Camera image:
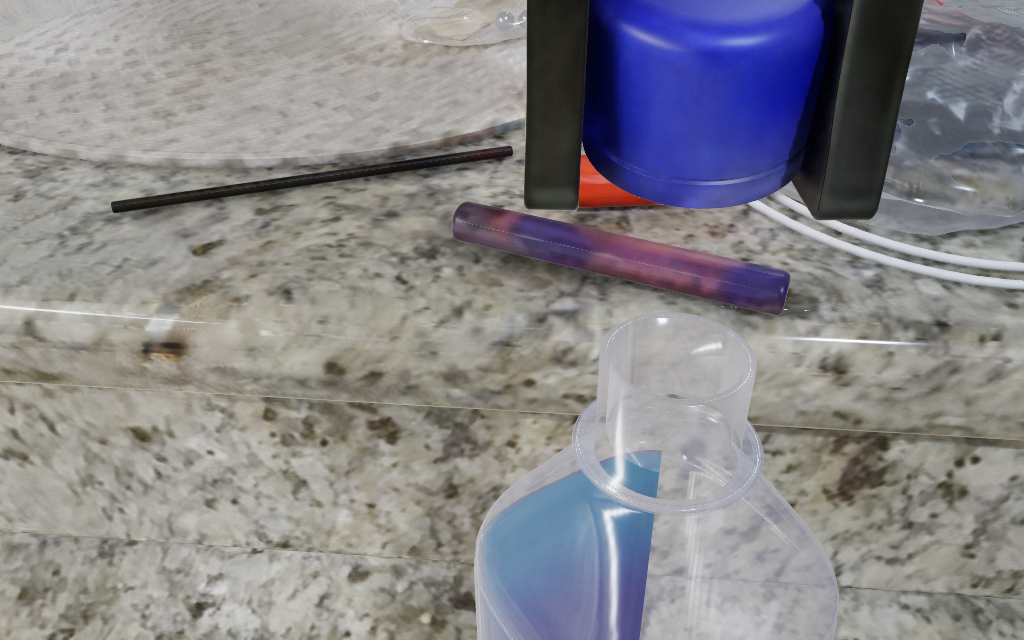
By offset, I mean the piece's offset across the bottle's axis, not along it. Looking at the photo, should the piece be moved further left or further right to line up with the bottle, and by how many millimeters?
Further right, 1.8 mm
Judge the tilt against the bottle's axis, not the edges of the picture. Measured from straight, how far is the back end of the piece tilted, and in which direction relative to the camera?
12°, toward the camera
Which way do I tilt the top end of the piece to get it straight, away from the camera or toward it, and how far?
Away from the camera, 12 degrees
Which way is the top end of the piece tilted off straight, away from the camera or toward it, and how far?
Toward the camera, 12 degrees
